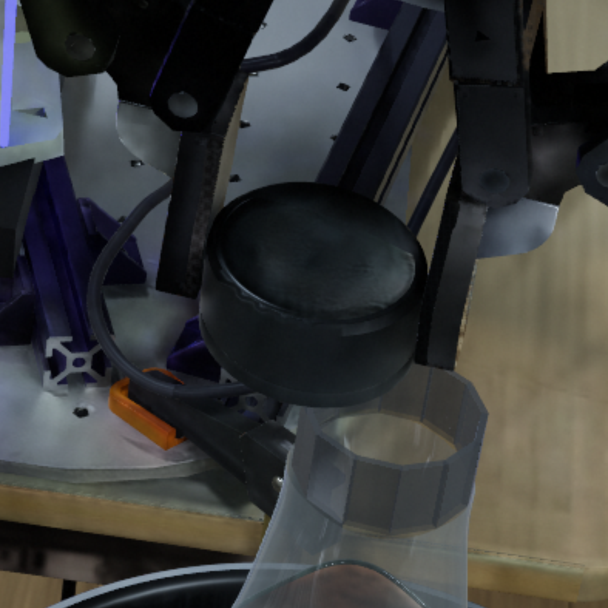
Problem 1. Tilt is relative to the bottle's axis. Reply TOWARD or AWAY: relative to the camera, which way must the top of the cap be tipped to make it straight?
AWAY
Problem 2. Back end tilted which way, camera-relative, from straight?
Toward the camera.
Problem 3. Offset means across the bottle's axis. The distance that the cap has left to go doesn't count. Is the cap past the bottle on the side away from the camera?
No
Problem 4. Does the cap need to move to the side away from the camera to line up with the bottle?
Yes
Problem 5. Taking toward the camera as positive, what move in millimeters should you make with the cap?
-4.9 mm
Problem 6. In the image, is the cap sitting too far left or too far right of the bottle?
Left
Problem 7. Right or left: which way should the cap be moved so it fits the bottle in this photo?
right
